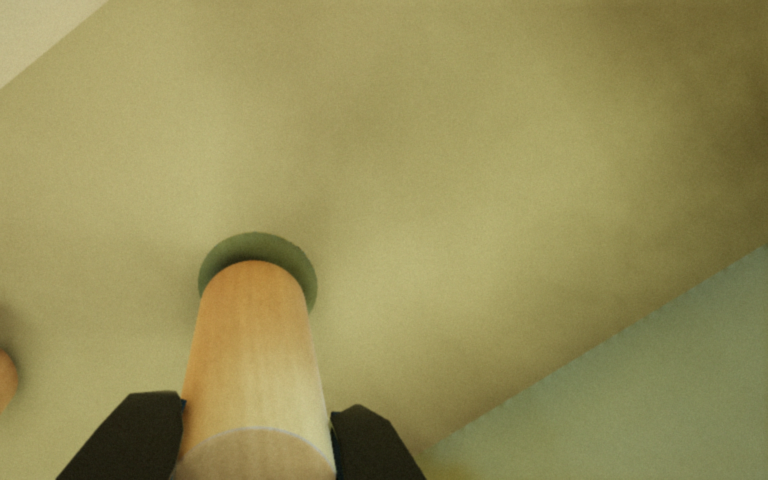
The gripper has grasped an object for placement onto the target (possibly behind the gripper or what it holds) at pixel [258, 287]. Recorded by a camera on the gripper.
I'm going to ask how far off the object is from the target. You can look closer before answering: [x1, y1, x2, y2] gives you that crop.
[110, 140, 450, 480]
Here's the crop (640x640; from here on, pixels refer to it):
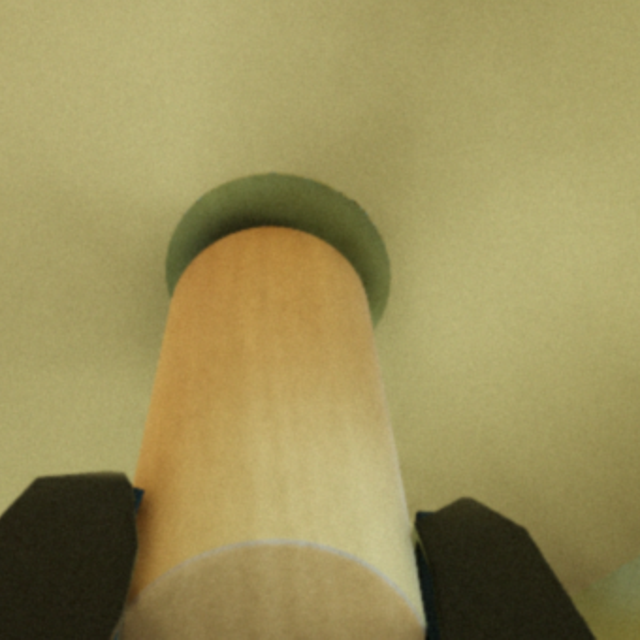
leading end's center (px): [270, 319]
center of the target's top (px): [278, 277]
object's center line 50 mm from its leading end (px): [269, 478]
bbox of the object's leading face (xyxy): [169, 225, 368, 409]
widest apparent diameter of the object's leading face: 200 px
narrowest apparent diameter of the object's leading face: 183 px
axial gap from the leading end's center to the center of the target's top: 6.7 mm
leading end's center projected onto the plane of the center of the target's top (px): [275, 298]
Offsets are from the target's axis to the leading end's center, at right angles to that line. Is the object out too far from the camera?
Yes
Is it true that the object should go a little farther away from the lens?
No
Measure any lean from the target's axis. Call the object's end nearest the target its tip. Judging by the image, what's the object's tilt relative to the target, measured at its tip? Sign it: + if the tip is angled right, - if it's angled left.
-5°
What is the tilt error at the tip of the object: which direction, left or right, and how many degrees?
Left, 5°
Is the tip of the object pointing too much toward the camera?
No
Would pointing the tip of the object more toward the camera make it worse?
No
